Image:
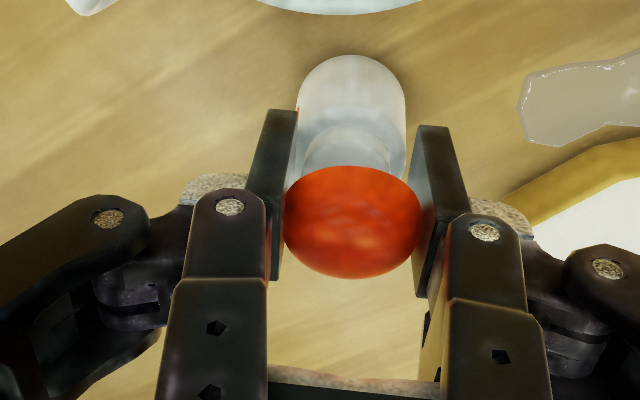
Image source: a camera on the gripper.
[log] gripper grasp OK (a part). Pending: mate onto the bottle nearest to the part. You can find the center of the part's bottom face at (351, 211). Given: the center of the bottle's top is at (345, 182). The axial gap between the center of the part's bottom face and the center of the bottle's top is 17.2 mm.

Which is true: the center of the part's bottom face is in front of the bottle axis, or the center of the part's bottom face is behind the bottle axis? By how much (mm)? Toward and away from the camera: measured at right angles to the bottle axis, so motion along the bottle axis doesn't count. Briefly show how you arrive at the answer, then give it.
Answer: Leading end at (351, 211), bottle at (345, 182)
Gap along the axis ≈ 17.2 mm
Pushed straight on, it lands at (352, 174)
Its miss has a component of 8.4 px toward the viewer
Scale that way ≈ 3.64 px/mm
Offset = 8.4 / 3.64 = 2.3 mm
Answer: in front, 2.3 mm
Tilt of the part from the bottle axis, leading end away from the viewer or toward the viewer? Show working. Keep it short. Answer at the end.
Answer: If it were straight, the part would be seen about 32° from end-on
It's seen about 52° from end-on
Its rear end leans 52 - 32 = 20° away from the viewer, so its leading end points toward the viewer
Answer: toward
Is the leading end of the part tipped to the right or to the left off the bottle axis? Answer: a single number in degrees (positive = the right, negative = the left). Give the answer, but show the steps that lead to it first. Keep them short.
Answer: Leading end at (351, 211)
10 mm back along its center line: (348, 249)
If it were straight, that would be at (349, 237)
The difference has a component of 0.2 px to the left
At about 4.97 px/mm, that's 0.2 / 4.97 = 0.0 mm
Its rear end leans asin(0.0 / 10) = 0° that way
Answer: 0
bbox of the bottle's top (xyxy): [300, 140, 391, 220]
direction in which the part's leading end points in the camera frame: [0.08, -0.77, 0.63]
